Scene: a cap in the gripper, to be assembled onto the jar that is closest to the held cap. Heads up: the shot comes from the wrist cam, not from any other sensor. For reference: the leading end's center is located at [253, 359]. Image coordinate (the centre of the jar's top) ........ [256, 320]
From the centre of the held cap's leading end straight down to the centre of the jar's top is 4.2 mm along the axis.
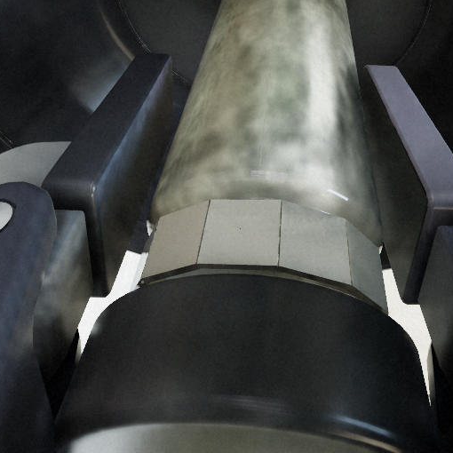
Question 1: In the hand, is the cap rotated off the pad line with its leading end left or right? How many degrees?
Right, 3°
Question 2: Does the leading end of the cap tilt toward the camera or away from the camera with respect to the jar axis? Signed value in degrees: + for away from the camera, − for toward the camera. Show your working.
If it were straight, the cap would be seen about 78° from end-on
It's seen about 72° from end-on
Its rear end leans 78 - 72 = 6° toward the camera, so its leading end points away from the camera
=> 6
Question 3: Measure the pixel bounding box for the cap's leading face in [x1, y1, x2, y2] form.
[92, 271, 417, 419]
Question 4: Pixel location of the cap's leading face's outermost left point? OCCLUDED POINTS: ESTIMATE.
[94, 345]
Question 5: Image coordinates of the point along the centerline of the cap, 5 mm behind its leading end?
[249, 412]
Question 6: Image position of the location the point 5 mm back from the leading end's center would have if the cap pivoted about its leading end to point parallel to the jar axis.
[249, 414]
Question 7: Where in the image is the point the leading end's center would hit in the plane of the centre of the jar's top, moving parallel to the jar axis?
[257, 320]
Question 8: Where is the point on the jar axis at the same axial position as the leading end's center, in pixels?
[253, 359]
